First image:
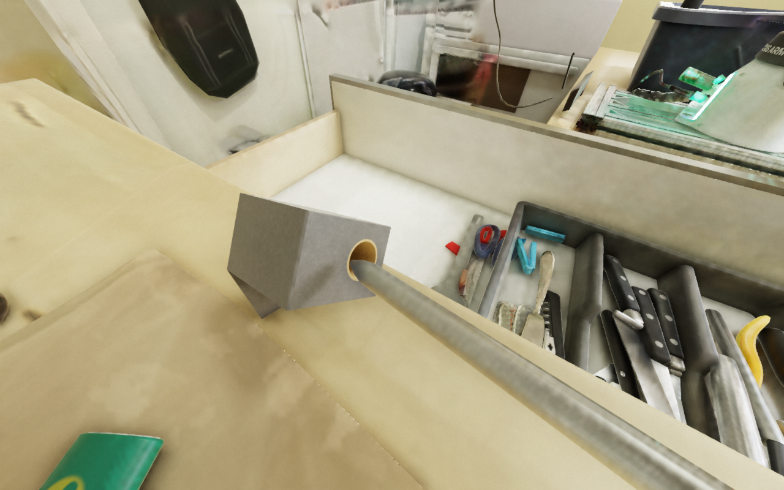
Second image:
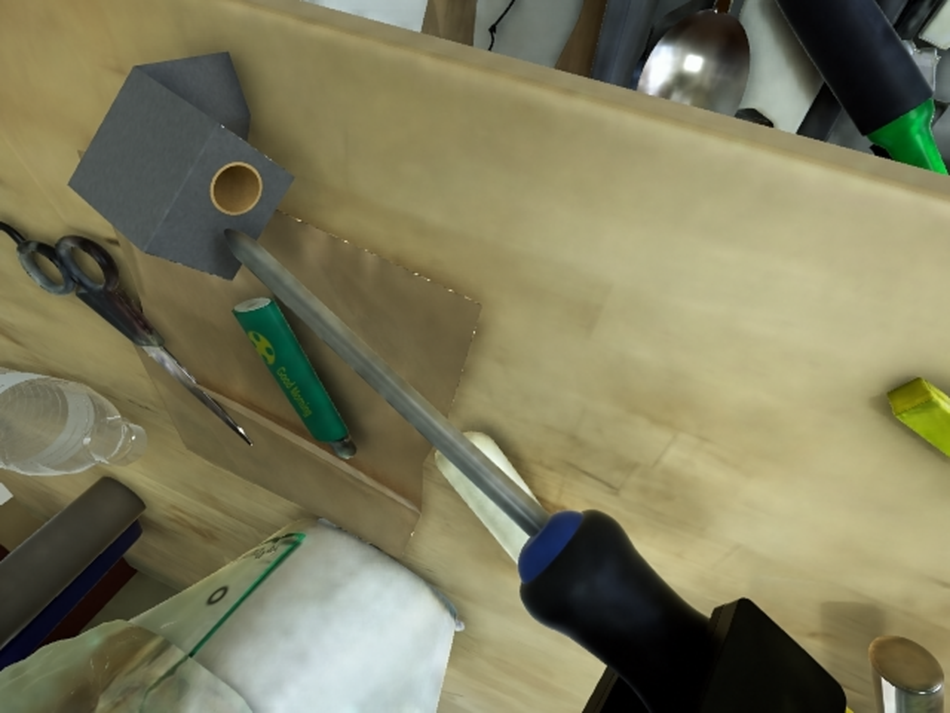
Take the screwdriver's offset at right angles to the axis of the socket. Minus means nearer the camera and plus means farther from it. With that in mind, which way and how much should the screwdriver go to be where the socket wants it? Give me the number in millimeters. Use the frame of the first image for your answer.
+9.7 mm
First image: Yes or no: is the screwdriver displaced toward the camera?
Yes
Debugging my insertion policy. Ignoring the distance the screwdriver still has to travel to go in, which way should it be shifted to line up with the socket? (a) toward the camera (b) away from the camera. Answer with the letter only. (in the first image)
b
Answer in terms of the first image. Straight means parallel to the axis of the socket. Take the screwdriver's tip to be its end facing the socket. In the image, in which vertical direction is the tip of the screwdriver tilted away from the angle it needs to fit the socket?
Up
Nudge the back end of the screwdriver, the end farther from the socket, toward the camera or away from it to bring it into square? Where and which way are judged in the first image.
Away from it
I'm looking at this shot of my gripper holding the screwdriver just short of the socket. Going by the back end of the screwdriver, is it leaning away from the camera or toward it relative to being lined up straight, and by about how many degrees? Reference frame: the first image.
Toward the camera, 5°
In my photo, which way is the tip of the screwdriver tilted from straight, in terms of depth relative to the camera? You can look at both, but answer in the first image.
Away from the camera
